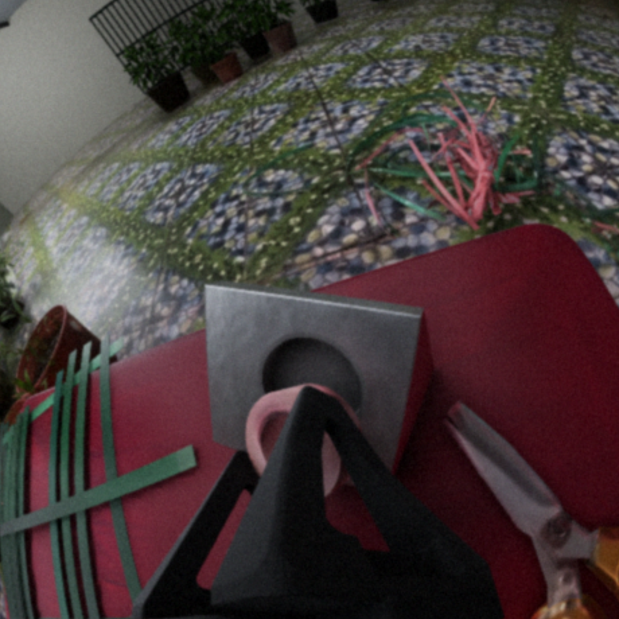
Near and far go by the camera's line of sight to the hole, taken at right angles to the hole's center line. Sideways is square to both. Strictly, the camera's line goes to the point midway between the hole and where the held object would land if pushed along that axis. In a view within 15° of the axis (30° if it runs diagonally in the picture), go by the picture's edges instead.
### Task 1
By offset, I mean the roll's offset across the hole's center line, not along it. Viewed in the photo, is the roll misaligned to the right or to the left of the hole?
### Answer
Right
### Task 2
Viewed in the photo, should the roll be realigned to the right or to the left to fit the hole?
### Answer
Left
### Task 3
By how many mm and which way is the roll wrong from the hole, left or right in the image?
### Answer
14.3 mm right
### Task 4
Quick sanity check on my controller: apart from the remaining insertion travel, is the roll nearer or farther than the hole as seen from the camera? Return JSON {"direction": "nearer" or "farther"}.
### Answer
{"direction": "farther"}
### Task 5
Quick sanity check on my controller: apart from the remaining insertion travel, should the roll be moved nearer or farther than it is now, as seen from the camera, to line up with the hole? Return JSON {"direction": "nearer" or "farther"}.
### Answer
{"direction": "nearer"}
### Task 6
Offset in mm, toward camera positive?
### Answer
-8.4 mm
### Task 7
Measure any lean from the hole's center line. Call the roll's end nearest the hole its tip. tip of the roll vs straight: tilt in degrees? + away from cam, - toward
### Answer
+4°
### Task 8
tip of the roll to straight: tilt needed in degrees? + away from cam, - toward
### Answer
-4°
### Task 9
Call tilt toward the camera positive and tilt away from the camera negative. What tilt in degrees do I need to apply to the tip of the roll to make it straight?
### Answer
+4°
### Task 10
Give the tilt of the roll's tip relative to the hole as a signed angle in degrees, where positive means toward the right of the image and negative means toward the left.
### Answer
+19°
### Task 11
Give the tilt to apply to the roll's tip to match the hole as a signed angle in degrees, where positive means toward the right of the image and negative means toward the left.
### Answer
-19°
